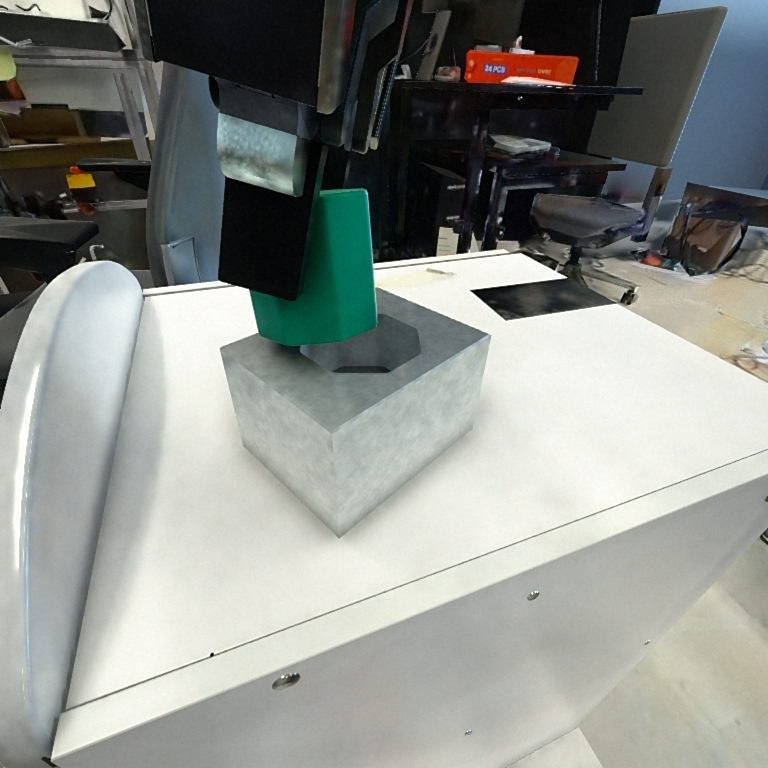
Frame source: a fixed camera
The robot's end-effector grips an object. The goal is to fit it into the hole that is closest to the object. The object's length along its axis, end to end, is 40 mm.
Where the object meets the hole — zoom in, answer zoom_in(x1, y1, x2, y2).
zoom_in(140, 120, 500, 480)
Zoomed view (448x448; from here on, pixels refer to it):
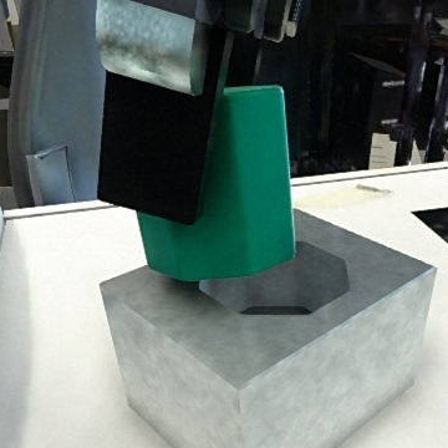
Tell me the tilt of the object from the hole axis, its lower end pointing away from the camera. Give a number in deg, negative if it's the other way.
-9
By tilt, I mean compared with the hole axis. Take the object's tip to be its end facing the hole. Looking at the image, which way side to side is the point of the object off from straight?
Right
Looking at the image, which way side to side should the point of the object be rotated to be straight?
Left
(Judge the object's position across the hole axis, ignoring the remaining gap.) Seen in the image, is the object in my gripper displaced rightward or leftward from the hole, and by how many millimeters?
Leftward, 14 mm
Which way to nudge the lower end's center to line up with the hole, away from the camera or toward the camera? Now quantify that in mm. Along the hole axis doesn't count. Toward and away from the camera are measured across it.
Toward, 2 mm
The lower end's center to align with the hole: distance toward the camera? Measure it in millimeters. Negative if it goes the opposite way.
+2
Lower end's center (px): [224, 254]
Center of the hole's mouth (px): [274, 273]
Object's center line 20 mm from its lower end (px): [213, 180]
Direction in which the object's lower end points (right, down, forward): [0.07, 0.89, 0.46]
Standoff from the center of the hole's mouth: 5 mm
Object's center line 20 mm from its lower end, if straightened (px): [218, 183]
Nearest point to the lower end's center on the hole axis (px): [274, 256]
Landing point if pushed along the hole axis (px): [225, 271]
